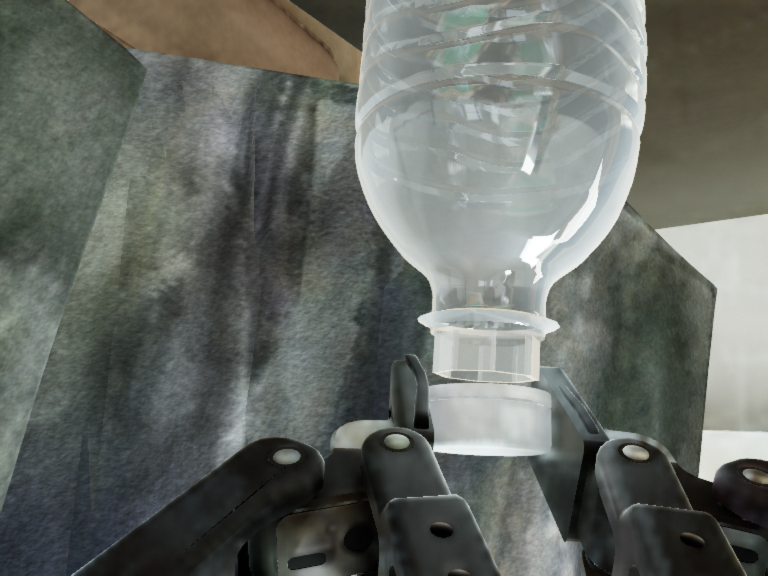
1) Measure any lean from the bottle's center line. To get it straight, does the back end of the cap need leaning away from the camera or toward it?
Away from the camera
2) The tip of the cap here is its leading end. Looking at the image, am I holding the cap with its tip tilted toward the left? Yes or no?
Yes
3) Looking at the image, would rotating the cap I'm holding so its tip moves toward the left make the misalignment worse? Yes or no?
Yes
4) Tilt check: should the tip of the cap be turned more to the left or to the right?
right
